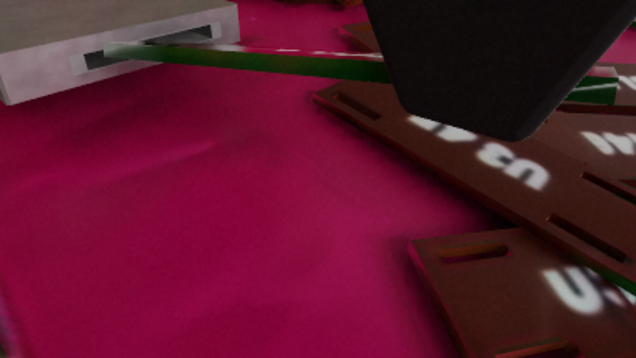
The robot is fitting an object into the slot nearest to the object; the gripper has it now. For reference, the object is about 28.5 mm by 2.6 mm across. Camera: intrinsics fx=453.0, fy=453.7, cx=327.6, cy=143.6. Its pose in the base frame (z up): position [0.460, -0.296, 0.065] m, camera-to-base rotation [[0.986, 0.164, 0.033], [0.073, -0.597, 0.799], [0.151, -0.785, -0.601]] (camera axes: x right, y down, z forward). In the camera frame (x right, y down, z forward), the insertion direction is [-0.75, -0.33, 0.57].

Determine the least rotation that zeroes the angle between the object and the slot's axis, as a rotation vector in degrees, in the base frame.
[6, 4, -11]
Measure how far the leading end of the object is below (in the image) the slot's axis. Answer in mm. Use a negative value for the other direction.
-0.1
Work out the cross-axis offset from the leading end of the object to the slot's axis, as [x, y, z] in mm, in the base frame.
[-0.2, -0.3, 0.1]
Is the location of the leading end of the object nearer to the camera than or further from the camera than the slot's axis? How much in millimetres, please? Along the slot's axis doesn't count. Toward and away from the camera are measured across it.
0.3 mm further
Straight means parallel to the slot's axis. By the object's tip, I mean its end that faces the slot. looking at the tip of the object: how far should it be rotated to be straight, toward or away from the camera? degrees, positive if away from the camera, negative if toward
+6°
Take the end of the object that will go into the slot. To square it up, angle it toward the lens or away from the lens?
Away from the lens
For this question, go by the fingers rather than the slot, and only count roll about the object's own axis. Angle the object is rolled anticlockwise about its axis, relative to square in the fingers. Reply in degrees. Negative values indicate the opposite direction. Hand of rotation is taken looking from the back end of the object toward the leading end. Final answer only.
-16
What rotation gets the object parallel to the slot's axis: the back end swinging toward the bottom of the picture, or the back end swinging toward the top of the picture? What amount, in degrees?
11° down
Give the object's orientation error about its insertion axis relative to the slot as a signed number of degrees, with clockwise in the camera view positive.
14°
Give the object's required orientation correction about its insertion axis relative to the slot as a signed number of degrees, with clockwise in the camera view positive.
-14°
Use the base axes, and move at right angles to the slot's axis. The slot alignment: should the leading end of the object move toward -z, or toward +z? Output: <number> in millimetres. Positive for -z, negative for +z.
-0.1
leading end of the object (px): x=166, y=49
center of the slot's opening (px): x=154, y=45
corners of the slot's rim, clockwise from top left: x=83, y=54, x=210, y=24, x=212, y=38, x=87, y=70
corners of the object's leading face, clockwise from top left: x=102, y=42, x=215, y=43, x=216, y=54, x=103, y=56
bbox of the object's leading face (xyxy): [102, 42, 216, 56]
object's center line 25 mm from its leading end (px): x=260, y=56
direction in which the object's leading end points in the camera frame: [-0.86, -0.15, 0.49]
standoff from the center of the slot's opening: 4.0 mm
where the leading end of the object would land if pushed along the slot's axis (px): x=156, y=45
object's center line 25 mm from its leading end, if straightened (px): x=244, y=78
